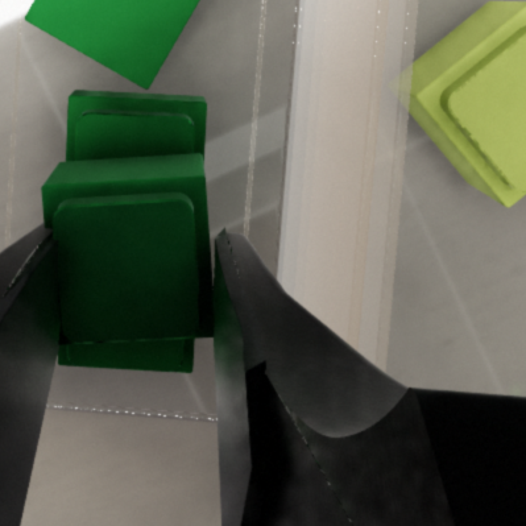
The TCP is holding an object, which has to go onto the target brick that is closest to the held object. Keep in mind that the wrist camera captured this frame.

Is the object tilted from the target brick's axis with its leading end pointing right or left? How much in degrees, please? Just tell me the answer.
1.2° right
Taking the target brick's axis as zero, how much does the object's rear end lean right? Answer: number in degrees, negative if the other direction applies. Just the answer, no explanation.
-1.2
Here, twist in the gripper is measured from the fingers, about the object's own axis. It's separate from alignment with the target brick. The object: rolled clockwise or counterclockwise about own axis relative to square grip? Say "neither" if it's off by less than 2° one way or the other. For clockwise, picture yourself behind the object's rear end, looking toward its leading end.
Counterclockwise
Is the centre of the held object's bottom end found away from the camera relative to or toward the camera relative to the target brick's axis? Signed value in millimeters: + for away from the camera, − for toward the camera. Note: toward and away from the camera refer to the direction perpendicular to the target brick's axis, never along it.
-4
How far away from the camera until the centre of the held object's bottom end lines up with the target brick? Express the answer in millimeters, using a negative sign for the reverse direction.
+4
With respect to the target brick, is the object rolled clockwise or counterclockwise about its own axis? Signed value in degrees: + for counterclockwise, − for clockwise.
+6.9
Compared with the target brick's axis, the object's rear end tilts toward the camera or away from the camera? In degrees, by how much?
0.0°
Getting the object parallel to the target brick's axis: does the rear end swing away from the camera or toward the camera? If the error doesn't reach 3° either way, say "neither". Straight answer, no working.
neither
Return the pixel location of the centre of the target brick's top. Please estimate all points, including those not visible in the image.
(129, 244)
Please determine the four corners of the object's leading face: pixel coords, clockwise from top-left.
(58, 161), (202, 152), (212, 294), (69, 301)
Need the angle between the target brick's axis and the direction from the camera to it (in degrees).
21.0
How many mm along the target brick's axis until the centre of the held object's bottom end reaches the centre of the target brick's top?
1 mm
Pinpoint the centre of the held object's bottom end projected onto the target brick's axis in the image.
(129, 246)
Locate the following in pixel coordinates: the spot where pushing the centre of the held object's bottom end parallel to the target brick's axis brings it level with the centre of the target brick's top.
(135, 226)
